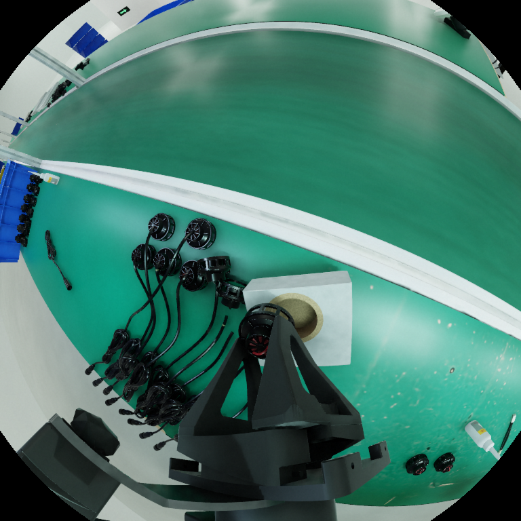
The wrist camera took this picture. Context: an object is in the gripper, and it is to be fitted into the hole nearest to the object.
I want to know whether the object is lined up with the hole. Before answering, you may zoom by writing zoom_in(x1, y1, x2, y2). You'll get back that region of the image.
zoom_in(220, 250, 350, 380)
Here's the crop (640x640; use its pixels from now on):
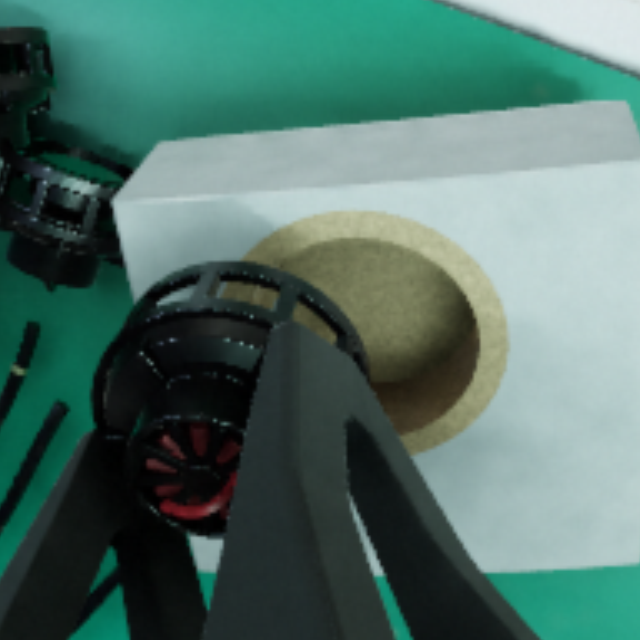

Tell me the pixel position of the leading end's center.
[243, 370]

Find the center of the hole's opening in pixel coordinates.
[360, 344]

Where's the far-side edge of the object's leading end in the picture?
[217, 461]

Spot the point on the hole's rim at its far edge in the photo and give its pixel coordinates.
[329, 433]

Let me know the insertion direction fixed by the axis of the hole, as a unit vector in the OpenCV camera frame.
[0.25, -0.28, 0.93]

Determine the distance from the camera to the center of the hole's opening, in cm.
18.2 cm

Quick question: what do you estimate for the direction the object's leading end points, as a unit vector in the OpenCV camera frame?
[0.24, -0.30, 0.92]

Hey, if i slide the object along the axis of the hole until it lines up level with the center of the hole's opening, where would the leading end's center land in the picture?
[272, 299]

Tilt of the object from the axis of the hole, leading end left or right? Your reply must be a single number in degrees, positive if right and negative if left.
-1.0

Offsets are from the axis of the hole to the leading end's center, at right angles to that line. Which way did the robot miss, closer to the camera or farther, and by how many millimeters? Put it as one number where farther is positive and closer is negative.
-3.5 mm

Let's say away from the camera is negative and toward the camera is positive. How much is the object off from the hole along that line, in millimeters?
+3.5 mm

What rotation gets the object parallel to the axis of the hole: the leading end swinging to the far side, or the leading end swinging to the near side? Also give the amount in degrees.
1.1° to the far side

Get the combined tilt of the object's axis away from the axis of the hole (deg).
1.5
